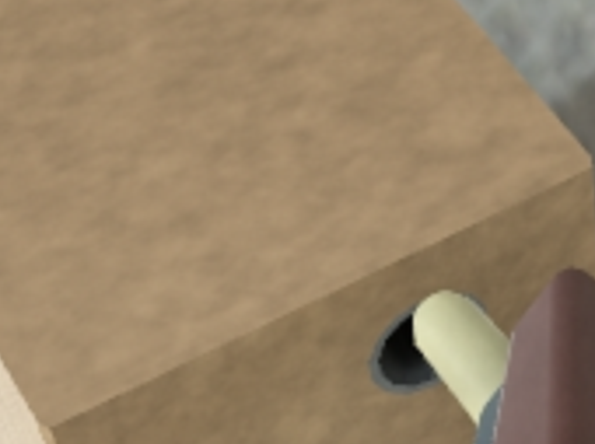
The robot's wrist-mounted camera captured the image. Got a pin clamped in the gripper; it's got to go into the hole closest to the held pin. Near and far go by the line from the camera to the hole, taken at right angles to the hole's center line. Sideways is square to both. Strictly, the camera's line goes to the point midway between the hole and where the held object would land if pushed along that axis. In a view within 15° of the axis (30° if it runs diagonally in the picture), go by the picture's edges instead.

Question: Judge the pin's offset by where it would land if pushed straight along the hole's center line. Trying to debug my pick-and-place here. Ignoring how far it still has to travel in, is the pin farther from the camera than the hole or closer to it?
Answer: Closer
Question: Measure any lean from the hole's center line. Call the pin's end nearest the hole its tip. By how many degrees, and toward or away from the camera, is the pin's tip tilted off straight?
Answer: 6 degrees, toward the camera.
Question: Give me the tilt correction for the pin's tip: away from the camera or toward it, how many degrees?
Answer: Away from the camera, 6°
